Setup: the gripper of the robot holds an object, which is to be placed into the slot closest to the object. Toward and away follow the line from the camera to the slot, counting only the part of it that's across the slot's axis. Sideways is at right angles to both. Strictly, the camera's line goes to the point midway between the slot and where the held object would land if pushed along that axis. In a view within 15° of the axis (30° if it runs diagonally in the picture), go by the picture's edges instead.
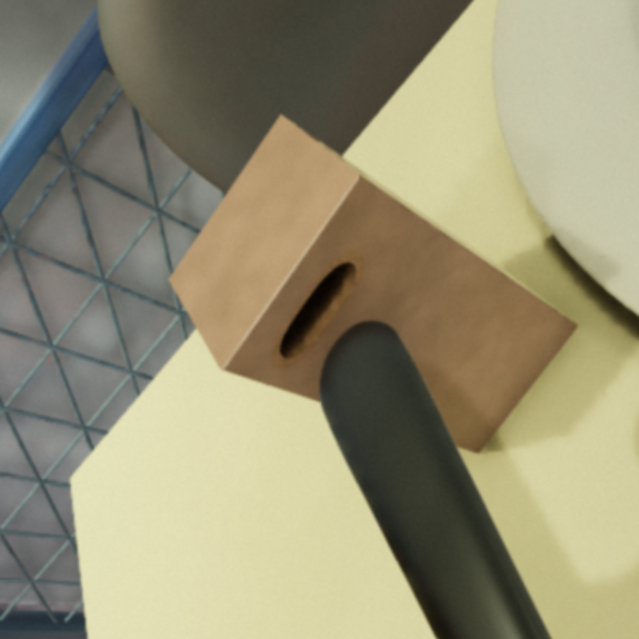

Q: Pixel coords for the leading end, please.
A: (341, 337)
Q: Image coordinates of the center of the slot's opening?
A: (318, 311)
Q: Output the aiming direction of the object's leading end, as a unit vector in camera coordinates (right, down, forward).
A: [-0.35, -0.53, 0.77]
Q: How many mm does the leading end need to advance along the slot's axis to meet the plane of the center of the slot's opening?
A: 11.8 mm
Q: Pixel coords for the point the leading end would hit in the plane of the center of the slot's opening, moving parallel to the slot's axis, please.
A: (314, 305)
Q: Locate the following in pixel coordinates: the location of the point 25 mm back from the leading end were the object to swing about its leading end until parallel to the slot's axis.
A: (411, 420)
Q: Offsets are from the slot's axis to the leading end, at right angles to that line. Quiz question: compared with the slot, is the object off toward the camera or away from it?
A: Toward it
